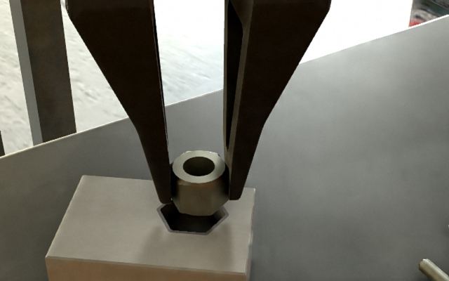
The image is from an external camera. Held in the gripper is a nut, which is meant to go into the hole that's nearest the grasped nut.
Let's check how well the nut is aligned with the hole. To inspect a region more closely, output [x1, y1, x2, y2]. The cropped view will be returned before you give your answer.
[140, 130, 270, 260]
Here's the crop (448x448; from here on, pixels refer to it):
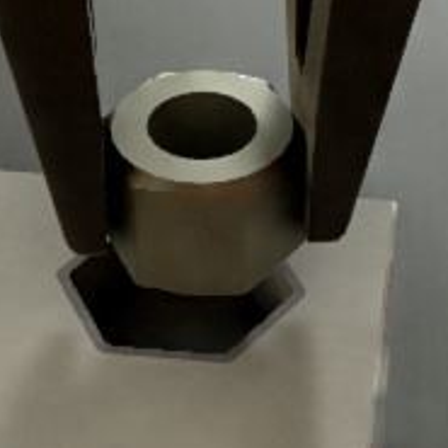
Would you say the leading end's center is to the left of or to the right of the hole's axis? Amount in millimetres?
right, 2.2 mm
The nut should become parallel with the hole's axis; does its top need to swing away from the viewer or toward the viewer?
away
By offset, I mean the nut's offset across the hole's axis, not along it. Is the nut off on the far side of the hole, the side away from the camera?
Yes
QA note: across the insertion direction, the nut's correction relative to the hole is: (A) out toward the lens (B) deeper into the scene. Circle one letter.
A
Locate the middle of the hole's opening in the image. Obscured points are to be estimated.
(180, 283)
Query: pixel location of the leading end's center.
(203, 236)
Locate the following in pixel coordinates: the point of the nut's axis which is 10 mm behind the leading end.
(202, 153)
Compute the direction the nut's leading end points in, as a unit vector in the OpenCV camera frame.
[-0.01, 0.81, 0.58]
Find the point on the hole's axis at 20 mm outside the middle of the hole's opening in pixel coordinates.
(178, 112)
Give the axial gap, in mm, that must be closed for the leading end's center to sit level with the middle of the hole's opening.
4.6 mm
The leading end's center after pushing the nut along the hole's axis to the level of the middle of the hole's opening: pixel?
(204, 273)
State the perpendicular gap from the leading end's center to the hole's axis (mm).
2.6 mm
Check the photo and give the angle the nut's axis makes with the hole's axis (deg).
2°
